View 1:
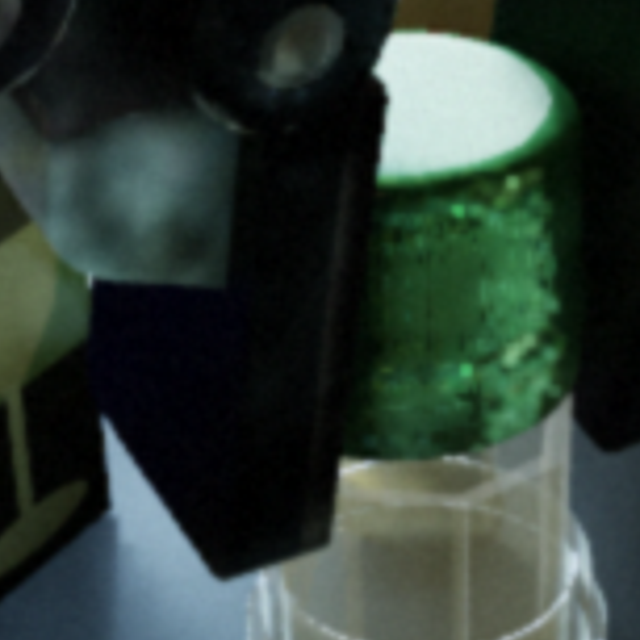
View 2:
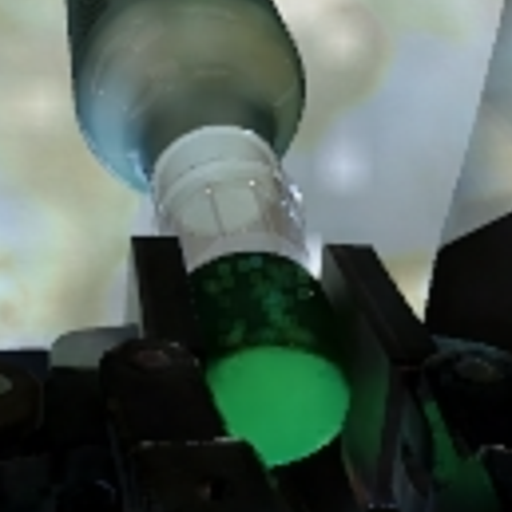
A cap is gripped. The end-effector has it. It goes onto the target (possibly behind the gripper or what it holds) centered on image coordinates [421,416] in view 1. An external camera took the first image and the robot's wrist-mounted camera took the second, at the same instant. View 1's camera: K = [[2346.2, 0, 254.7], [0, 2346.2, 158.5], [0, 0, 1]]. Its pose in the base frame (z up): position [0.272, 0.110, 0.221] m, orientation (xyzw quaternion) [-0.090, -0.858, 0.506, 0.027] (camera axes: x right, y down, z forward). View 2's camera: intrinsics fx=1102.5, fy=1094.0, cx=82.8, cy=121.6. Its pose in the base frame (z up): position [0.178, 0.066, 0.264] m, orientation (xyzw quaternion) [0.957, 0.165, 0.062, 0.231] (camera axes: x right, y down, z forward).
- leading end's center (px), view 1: (396, 359)
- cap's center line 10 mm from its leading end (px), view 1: (393, 232)
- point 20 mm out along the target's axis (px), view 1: (418, 159)
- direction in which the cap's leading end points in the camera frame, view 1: [0.05, 0.89, 0.46]
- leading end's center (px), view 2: (244, 316)
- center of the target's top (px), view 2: (248, 286)
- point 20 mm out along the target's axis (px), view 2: (274, 372)
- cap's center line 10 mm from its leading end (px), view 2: (255, 359)
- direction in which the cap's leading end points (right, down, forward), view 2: [-0.03, -0.48, 0.88]
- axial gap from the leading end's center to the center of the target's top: 2 mm
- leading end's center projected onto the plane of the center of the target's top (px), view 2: (242, 307)
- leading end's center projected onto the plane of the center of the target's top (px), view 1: (397, 384)
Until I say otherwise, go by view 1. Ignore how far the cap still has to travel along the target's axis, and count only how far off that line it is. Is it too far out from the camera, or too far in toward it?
Too far out from the camera, 4 mm.
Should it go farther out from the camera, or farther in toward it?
Farther in toward the camera, 4 mm.
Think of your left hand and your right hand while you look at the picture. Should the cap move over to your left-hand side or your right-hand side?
It should move over to the right-hand side.
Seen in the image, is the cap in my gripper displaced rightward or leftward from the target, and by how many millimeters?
Leftward, 2 mm
